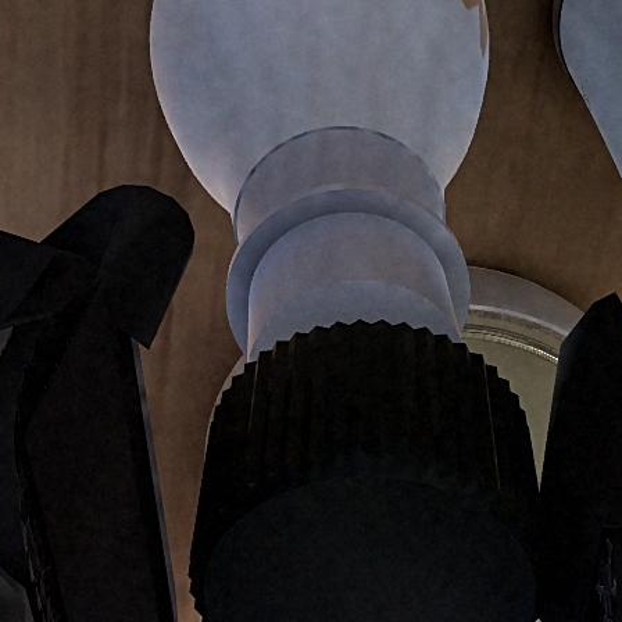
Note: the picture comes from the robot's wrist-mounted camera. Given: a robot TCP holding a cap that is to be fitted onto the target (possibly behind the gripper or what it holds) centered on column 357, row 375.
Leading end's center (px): (368, 448)
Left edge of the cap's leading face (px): (211, 458)
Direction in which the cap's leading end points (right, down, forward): [0.03, -0.56, 0.83]
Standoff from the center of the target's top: 25.2 mm
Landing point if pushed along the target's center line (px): (353, 318)
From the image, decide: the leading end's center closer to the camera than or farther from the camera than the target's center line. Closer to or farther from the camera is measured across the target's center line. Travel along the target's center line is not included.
Closer
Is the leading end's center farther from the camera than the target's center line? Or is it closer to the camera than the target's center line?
Closer
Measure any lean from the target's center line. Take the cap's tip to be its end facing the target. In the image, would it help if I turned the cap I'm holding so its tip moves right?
No
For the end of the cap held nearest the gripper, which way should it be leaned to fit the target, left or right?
right
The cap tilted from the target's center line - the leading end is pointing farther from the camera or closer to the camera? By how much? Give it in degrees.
4° closer
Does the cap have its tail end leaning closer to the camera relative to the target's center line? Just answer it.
No
